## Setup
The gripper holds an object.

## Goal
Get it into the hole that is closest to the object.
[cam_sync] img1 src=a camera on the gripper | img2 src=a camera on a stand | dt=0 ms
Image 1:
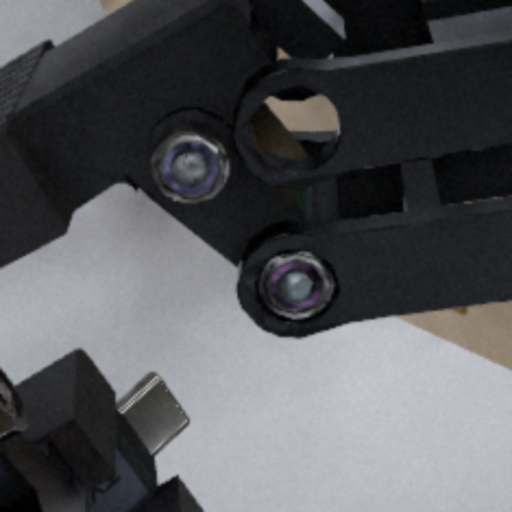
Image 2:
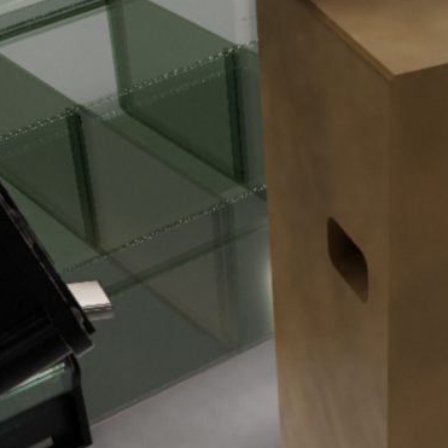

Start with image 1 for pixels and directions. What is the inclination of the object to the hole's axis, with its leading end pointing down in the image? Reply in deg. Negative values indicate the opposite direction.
-8
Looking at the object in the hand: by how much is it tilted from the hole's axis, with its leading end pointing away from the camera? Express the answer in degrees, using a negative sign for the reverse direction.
8
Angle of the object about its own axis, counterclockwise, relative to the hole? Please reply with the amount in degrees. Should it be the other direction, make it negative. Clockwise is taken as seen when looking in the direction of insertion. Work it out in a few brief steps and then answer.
Across its leading end, its midline runs from (153, 370) to (189, 422)
Matched to the hole, that would run from (152, 370) to (189, 422)
So it's rolled about 2° clockwise
=> -2
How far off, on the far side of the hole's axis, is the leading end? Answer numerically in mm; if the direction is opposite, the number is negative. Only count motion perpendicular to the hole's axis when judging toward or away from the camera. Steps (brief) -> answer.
Image 1: leading end at (171, 396), hole at (430, 262)
Image 2: leading end at (105, 298), hole at (347, 259)
Let g be the gap along the axis, d the offset away from image 1's camera, and s the offset downward in image 1
s ≈ -4.6 mm
In image 1 it looks 32.3 mm out along the axis: 0.94 g + 0.33 d = 32.3
In image 2 it looks -3.2 mm across the axis (down is positive): 0.99 d + 0.17 s = -3.2
Solving: g = 35.2 mm, d = -2.4 mm
=> -2.4
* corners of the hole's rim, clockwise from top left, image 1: (388, 206), (423, 217), (472, 319), (436, 303)
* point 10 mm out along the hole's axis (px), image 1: (362, 310)
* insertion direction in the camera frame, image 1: [0.82, -0.57, 0.06]
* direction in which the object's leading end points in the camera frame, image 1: [0.72, -0.66, 0.21]
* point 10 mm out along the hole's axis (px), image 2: (282, 275)
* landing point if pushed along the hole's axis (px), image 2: (332, 240)
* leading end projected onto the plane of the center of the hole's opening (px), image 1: (413, 226)
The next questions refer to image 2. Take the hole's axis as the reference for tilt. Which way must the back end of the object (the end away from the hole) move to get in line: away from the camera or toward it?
Away from the camera
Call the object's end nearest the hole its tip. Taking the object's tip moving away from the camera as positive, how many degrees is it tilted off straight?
9°
